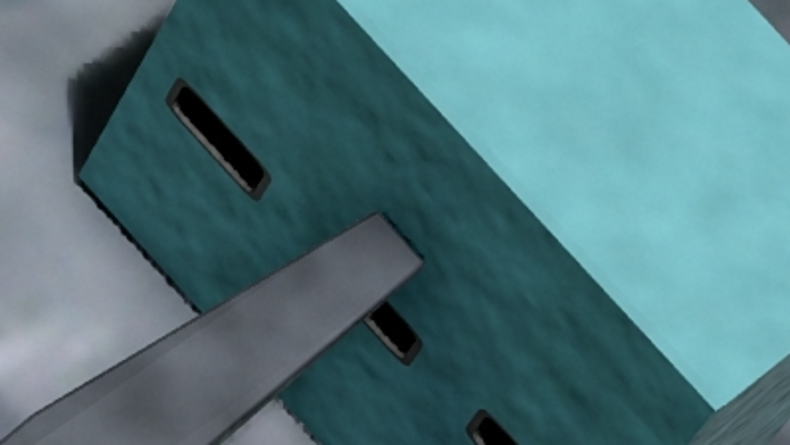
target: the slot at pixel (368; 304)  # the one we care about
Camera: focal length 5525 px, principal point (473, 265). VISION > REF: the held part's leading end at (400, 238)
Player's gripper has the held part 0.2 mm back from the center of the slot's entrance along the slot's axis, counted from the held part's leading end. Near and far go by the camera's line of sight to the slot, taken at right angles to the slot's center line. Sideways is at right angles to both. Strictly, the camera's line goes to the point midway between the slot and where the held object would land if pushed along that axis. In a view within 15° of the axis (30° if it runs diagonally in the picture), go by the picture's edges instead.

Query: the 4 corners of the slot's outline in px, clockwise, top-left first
(335, 247), (417, 337), (401, 360), (319, 271)

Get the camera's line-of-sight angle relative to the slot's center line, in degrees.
57 degrees

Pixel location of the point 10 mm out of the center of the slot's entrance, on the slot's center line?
(266, 379)

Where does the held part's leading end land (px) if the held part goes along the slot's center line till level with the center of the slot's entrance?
(402, 236)

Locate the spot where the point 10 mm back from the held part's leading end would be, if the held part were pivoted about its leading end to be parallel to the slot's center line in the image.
(296, 314)

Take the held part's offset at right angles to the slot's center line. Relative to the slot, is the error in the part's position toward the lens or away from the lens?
Toward the lens

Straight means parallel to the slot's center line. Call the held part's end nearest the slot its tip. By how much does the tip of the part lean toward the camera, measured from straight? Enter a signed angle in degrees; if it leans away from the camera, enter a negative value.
2°

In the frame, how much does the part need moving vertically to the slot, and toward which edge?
2.3 mm, toward the bottom edge

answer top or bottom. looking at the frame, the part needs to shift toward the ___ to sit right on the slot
bottom
